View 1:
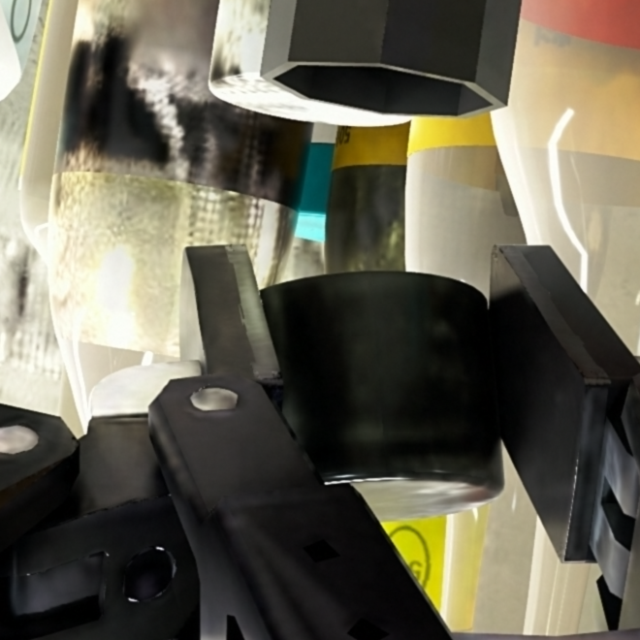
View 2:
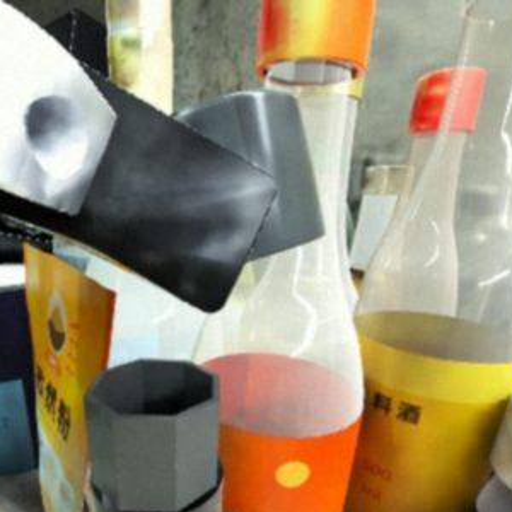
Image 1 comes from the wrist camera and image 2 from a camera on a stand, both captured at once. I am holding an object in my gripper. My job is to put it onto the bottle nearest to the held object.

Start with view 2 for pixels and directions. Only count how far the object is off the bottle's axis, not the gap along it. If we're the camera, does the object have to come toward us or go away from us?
toward us

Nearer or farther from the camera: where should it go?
nearer

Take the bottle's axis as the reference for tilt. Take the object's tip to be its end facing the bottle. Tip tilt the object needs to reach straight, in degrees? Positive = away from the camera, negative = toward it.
+8°

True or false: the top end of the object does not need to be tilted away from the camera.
True
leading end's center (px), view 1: (354, 311)
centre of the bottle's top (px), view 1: (380, 91)
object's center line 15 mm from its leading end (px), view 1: (364, 427)
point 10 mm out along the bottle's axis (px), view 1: (368, 176)
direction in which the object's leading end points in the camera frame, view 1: [-0.03, -0.94, 0.34]
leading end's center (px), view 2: (240, 260)
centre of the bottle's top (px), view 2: (155, 384)
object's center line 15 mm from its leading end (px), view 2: (221, 182)
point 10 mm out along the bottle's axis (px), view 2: (154, 339)
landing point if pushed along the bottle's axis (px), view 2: (234, 372)
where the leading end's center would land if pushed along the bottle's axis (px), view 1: (382, 120)

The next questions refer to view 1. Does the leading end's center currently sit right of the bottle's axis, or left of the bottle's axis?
right

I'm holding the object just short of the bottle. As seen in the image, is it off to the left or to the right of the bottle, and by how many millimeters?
To the right, 0.6 mm
